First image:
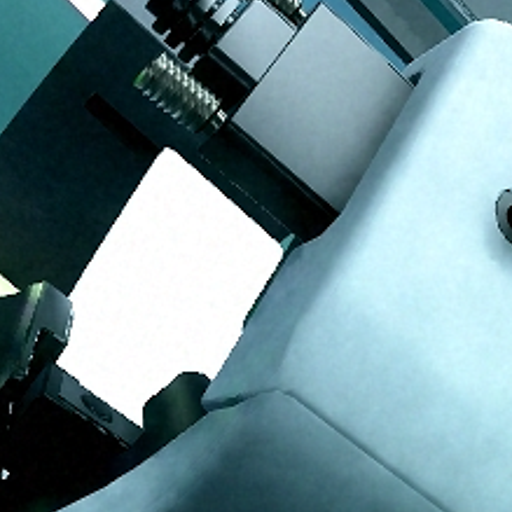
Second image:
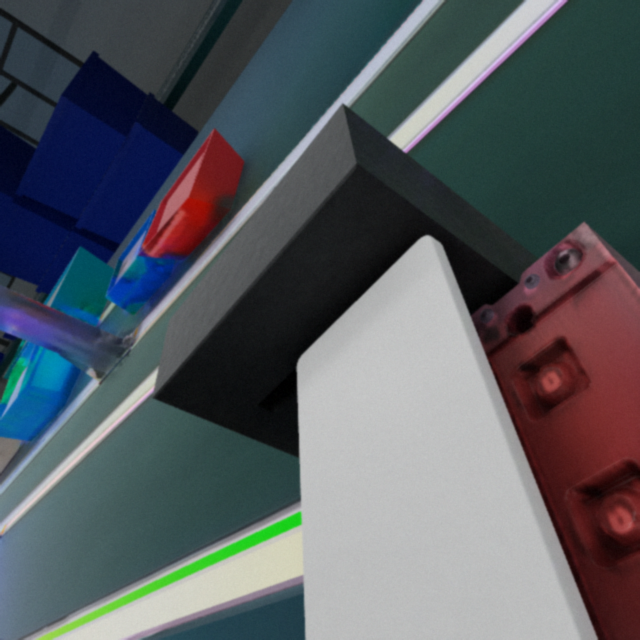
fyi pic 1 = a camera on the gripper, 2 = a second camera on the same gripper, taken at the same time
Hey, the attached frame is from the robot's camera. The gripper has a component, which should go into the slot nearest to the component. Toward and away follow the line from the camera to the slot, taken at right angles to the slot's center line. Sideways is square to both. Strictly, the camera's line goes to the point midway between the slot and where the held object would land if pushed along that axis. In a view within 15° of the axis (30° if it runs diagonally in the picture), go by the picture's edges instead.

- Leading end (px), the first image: (222, 201)
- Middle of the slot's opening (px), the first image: (147, 152)
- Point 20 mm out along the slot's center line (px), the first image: (131, 174)
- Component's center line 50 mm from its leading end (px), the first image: (192, 273)
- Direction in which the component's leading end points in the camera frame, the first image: [0.13, -0.55, 0.83]
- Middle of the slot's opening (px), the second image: (318, 361)
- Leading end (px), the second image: (362, 304)
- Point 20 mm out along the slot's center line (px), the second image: (322, 410)
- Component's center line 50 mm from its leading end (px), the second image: (389, 456)
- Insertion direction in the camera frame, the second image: [-0.06, -0.66, 0.75]
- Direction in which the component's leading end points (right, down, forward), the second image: [-0.05, -0.66, 0.75]
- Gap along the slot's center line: 8 mm
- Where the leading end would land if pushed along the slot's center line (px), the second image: (359, 286)
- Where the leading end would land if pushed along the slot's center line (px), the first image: (226, 192)

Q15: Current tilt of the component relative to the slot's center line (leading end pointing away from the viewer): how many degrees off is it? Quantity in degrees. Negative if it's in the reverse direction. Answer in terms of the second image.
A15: 0

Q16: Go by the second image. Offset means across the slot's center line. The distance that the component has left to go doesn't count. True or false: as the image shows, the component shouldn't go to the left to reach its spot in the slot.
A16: False

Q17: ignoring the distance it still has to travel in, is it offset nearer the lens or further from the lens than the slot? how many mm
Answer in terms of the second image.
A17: nearer the lens, 28 mm
